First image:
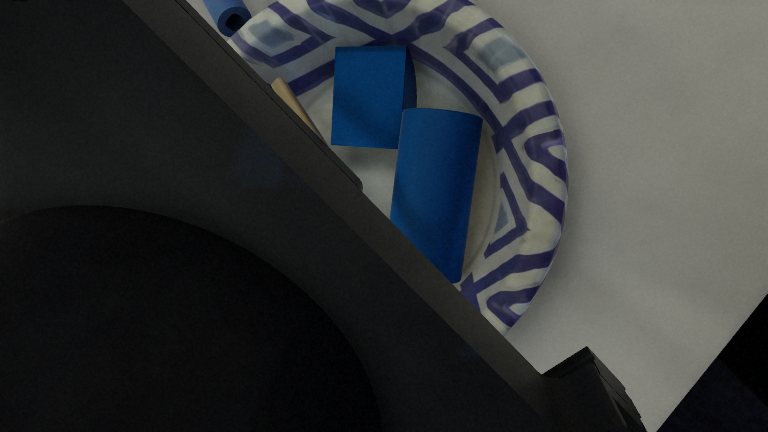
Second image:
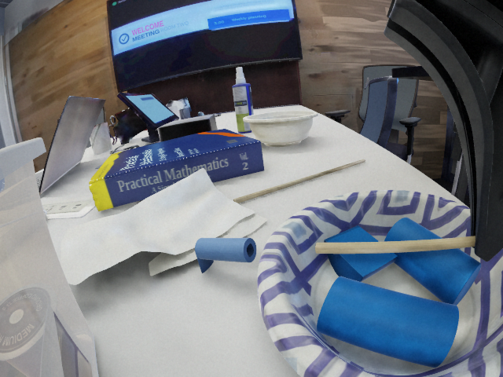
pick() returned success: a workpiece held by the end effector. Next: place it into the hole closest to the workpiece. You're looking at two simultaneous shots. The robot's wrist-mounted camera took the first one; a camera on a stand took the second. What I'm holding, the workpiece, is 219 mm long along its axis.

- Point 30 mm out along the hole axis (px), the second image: (297, 250)
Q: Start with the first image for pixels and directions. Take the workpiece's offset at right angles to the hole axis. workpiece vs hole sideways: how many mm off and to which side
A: 2.5 mm, right
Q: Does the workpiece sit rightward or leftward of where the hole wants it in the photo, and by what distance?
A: Rightward, 2.5 mm
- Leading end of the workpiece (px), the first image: (277, 82)
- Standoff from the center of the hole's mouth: 39.6 mm
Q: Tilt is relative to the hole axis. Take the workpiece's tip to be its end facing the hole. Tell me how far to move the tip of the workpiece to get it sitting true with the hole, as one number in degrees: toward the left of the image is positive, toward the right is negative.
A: -2°
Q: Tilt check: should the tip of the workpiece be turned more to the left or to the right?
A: right
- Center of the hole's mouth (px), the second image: (250, 250)
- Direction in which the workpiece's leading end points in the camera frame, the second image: [-0.87, 0.06, 0.48]
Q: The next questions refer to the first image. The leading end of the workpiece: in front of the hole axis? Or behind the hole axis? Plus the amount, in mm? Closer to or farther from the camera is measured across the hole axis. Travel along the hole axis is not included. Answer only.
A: In front, 0.6 mm
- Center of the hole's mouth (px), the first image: (235, 22)
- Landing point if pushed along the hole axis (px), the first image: (239, 18)
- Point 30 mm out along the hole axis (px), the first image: (263, 70)
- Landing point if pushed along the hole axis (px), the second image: (252, 248)
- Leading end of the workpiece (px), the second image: (316, 247)
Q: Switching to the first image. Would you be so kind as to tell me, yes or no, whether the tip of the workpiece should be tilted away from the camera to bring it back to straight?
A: Yes
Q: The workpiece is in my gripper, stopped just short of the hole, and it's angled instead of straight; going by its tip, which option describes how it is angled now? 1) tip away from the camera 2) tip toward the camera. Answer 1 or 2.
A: 2
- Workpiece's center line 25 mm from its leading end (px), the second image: (363, 247)
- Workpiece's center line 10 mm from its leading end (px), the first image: (290, 101)
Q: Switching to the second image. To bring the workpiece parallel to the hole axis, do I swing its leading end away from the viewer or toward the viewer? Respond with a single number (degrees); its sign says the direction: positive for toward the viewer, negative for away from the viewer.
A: -3
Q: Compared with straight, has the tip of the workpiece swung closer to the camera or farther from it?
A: closer
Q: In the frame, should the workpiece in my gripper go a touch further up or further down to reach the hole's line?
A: down
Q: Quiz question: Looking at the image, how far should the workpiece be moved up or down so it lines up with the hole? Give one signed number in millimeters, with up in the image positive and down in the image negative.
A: -1.2 mm
